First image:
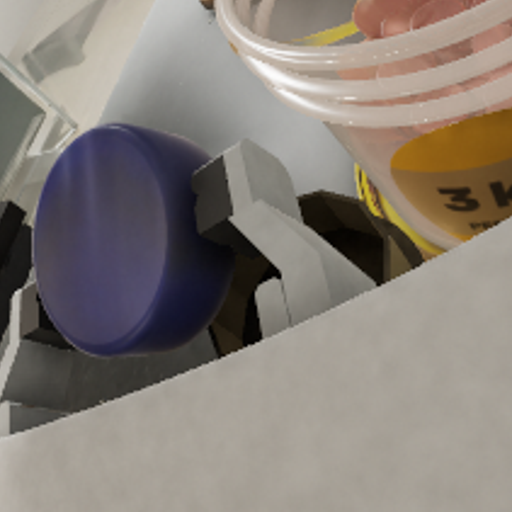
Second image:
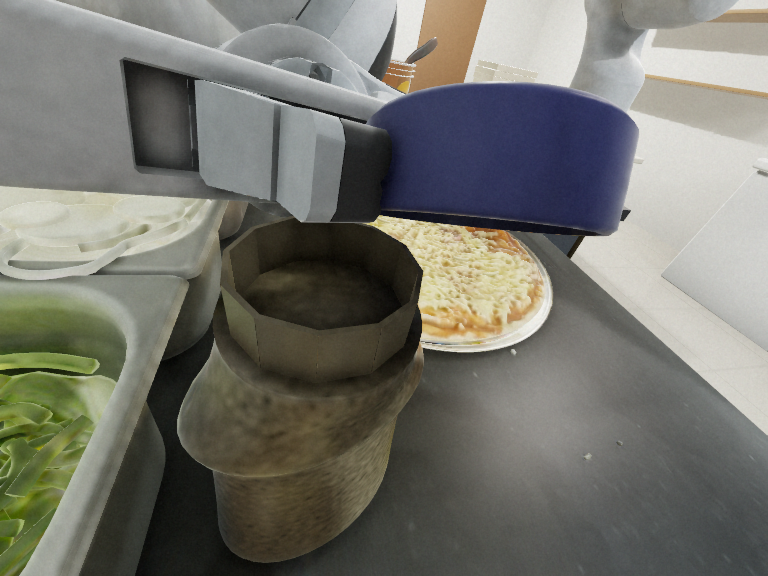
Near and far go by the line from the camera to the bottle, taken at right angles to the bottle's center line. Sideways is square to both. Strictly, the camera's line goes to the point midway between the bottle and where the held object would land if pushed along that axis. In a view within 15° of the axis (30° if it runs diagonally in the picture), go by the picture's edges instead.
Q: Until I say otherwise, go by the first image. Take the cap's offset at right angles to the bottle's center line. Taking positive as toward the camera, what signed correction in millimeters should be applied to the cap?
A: +30.2 mm
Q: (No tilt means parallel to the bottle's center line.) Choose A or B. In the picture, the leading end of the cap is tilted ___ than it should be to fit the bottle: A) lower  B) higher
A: B
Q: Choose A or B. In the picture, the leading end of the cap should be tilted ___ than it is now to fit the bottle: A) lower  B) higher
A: A
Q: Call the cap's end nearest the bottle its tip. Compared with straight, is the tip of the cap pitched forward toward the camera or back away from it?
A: The tip is pitched back away from the camera.
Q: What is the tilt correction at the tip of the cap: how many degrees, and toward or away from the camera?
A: 14° toward the camera
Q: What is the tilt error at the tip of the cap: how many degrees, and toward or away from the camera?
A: 14° away from the camera
